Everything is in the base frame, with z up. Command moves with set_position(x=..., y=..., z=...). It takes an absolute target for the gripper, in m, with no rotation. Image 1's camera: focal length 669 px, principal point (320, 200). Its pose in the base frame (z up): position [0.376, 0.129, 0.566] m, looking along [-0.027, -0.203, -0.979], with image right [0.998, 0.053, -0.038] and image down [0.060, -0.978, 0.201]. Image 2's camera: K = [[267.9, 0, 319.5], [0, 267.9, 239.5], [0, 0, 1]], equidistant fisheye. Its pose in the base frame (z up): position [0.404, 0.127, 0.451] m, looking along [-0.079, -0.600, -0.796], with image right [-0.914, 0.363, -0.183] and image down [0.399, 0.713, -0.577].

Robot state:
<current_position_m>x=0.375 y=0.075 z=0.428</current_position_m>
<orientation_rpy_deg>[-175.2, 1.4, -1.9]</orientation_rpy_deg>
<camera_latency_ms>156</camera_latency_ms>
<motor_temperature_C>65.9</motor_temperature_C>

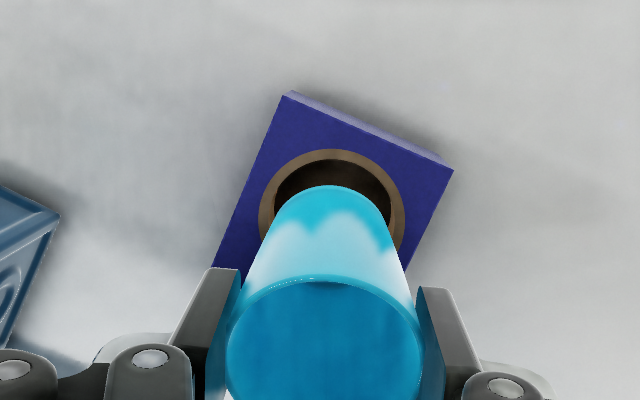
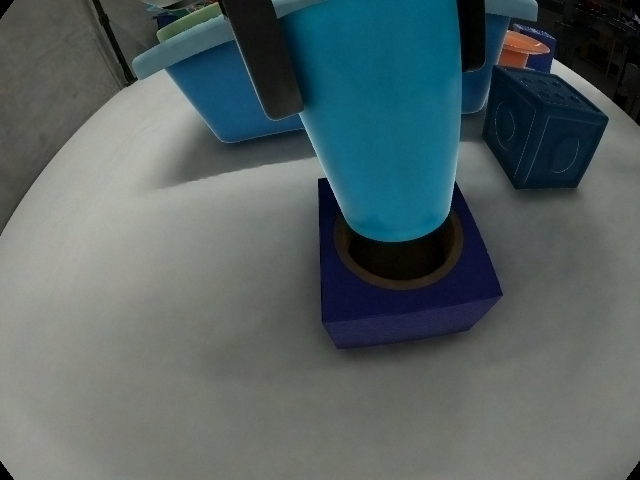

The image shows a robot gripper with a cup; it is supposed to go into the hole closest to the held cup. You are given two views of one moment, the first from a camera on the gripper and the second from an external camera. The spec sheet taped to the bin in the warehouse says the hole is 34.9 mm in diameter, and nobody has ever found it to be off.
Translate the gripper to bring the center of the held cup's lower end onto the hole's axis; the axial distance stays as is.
set_position(x=0.375, y=0.077, z=0.428)
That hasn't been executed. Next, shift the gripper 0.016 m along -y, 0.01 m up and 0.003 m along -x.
set_position(x=0.372, y=0.059, z=0.438)
